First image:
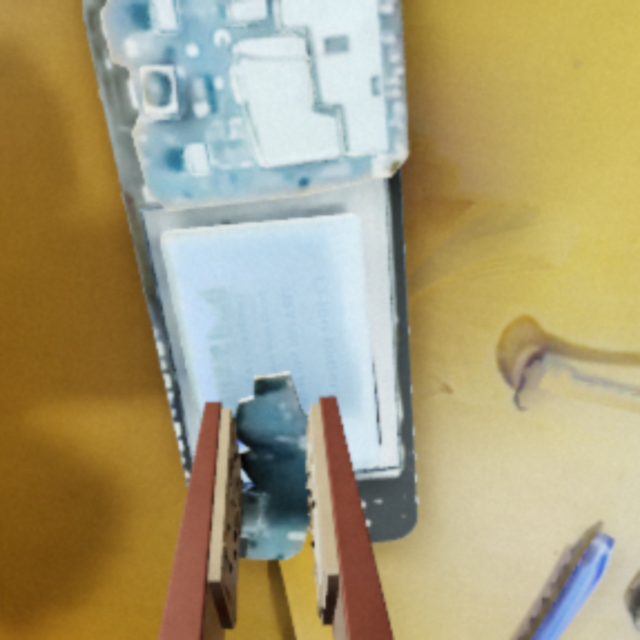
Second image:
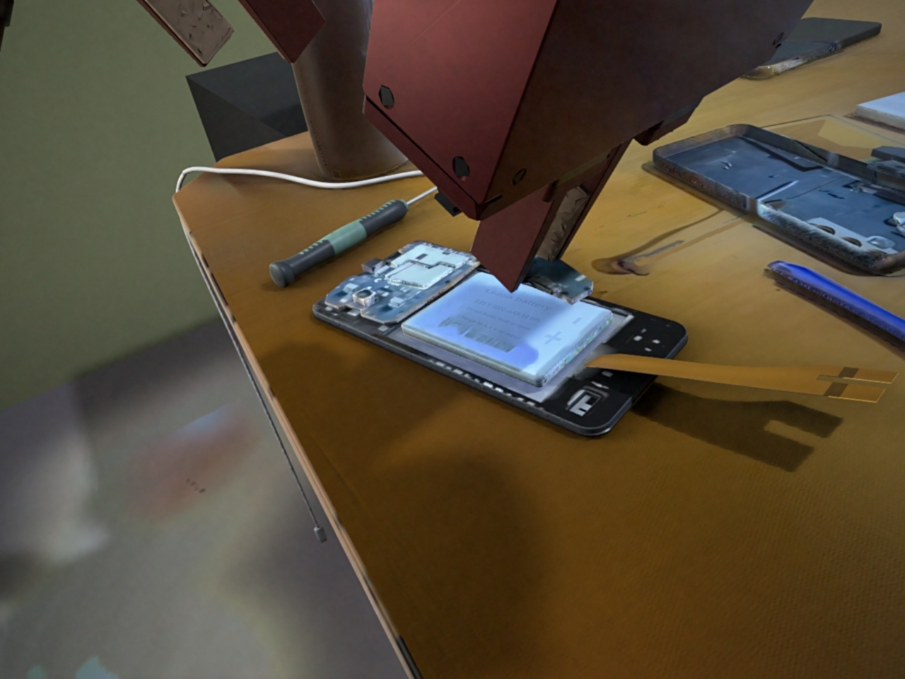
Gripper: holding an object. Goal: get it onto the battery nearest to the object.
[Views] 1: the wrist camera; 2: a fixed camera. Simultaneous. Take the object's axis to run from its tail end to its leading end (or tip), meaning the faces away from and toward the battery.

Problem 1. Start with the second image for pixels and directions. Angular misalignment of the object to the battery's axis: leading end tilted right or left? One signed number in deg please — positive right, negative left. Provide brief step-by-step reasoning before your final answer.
Leading end at (538, 274)
10 mm back along its center line: (536, 251)
If it were straight, that would be at (536, 251)
The difference has a component of 0.5 px right
At about 2.69 px/mm, that's 0.5 / 2.69 = 0.2 mm
Its tail end leans asin(0.2 / 10) = 1° that way, so its leading end points left
So: -1

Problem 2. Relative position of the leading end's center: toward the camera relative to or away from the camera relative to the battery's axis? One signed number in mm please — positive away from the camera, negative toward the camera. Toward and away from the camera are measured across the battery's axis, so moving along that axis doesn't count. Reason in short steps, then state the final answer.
Leading end at (538, 274), battery at (503, 317)
Gap along the axis ≈ 29.4 mm
Pushed straight on, it lands at (542, 336)
Its miss has a component of 22.5 px toward the camera
Scale that way ≈ 1.36 px/mm
Offset = 22.5 / 1.36 = 16.5 mm
So: -16.5

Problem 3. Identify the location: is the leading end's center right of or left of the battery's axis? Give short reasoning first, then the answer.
Leading end at (538, 274), battery at (503, 317)
Gap along the axis ≈ 29.4 mm
Pushed straight on, it lands at (542, 336)
Its miss has a component of 37.3 px right
Scale that way ≈ 2.39 px/mm
Offset = 37.3 / 2.39 = 15.6 mm
So: Right
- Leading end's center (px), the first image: (278, 470)
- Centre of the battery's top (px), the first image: (278, 359)
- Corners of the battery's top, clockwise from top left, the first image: (156, 232), (361, 198), (382, 468), (210, 490)
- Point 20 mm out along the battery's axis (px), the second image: (498, 277)
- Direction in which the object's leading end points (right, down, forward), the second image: [0.12, 0.80, 0.58]
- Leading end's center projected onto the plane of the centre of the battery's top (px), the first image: (278, 433)
